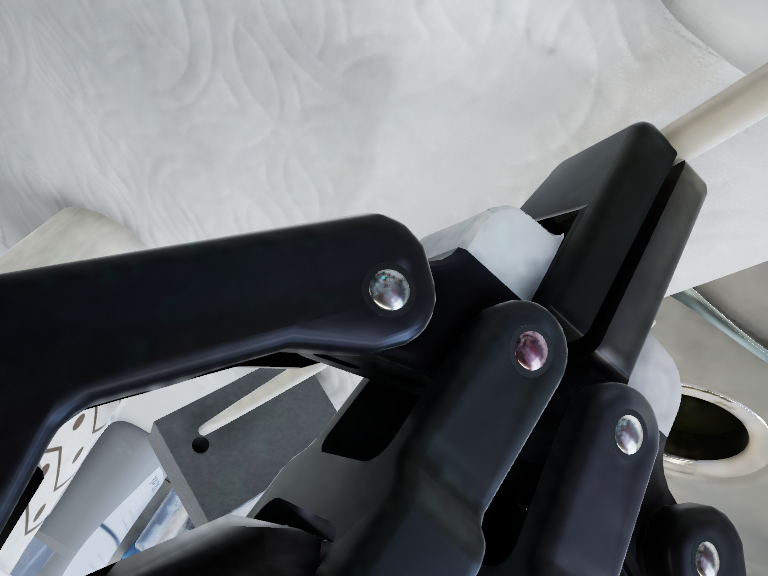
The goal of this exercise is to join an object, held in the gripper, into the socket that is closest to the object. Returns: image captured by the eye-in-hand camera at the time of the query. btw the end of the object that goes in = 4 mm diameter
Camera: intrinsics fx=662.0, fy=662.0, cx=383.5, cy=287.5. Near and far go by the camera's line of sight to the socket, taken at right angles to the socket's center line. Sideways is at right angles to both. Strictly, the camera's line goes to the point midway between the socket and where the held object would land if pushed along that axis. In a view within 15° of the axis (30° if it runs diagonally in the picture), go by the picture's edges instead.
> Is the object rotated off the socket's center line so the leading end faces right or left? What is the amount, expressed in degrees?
left, 13°

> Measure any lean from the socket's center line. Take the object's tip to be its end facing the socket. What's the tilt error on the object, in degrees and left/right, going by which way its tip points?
13° left

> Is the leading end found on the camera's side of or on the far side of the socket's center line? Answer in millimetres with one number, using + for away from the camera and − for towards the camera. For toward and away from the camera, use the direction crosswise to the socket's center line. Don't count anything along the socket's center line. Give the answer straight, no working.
4

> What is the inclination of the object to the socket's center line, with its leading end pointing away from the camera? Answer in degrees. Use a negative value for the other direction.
-6

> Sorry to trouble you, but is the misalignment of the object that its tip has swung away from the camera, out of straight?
No
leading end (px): (202, 430)
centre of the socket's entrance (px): (200, 444)
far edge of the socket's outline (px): (204, 437)
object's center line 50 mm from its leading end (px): (268, 390)
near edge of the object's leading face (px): (200, 435)
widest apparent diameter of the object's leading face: 10 px
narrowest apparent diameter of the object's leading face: 10 px
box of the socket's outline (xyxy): [192, 436, 209, 453]
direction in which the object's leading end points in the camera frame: [-0.58, 0.39, 0.71]
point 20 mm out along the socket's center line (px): (209, 429)
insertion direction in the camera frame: [-0.37, 0.44, 0.82]
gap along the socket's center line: 2 mm
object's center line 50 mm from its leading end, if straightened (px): (227, 385)
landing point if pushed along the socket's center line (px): (201, 432)
